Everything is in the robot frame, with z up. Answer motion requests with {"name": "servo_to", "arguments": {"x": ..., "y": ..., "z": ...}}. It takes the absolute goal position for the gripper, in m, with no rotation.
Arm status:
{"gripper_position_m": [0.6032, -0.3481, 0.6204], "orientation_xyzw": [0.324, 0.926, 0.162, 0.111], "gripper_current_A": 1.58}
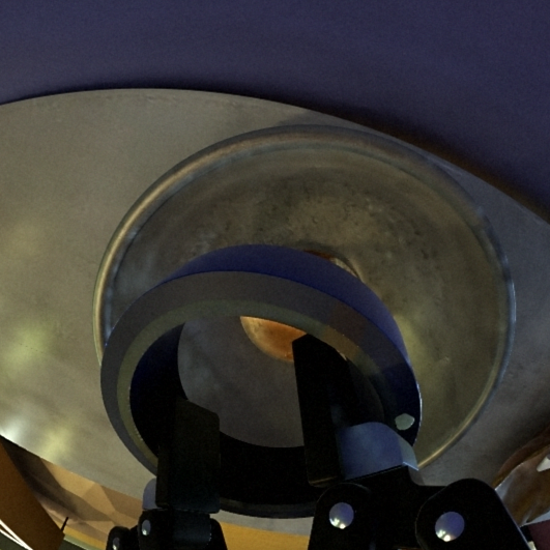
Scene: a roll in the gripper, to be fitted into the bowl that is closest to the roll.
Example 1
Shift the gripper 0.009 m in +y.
{"name": "servo_to", "arguments": {"x": 0.6032, "y": -0.3391, "z": 0.6204}}

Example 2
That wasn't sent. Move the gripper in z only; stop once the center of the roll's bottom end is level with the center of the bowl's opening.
{"name": "servo_to", "arguments": {"x": 0.6032, "y": -0.3481, "z": 0.5997}}
